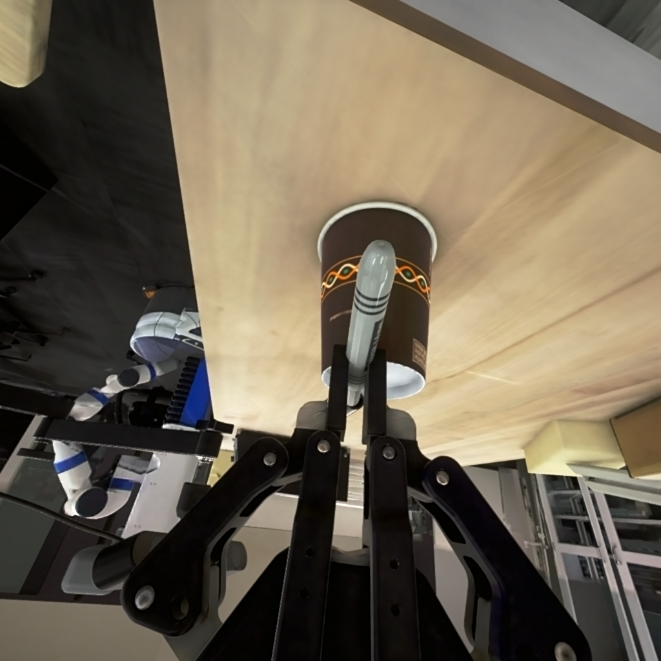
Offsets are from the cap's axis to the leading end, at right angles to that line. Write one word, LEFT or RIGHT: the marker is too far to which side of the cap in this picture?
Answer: LEFT

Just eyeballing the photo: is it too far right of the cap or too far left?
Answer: It's too far left.

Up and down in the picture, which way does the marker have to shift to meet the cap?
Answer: Up

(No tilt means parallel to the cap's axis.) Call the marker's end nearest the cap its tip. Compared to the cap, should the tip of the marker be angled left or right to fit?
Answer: Left.

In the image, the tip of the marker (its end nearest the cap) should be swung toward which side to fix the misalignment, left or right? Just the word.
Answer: left

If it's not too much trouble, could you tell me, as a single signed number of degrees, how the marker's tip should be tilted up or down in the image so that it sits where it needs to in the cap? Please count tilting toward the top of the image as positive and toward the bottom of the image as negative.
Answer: +4°

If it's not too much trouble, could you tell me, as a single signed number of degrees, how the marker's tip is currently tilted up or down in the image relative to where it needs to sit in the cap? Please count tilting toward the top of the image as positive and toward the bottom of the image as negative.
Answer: -4°

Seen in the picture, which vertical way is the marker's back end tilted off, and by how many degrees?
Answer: Up, 4°
